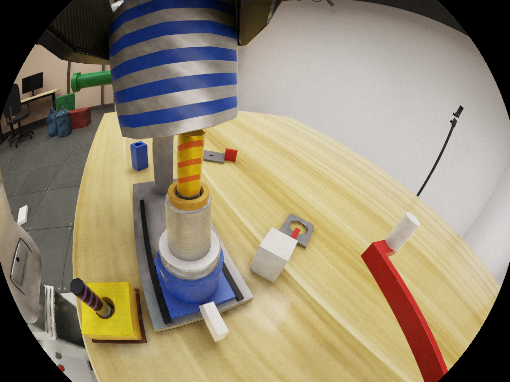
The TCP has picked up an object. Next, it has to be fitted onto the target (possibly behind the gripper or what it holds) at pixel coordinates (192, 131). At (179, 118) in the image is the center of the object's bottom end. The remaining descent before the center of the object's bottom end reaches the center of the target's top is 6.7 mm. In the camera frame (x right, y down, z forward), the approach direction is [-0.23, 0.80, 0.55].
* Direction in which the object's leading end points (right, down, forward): [-0.01, 0.81, 0.59]
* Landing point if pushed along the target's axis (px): (178, 133)
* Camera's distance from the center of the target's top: 8.1 cm
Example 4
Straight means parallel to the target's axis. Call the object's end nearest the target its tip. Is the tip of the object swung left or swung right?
It's swung right.
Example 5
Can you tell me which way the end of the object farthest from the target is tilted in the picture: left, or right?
Left
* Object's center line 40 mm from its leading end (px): (173, 20)
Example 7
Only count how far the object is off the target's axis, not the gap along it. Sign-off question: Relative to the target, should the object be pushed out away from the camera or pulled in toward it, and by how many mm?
Out away from the camera, 4 mm
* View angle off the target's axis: 72°
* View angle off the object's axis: 79°
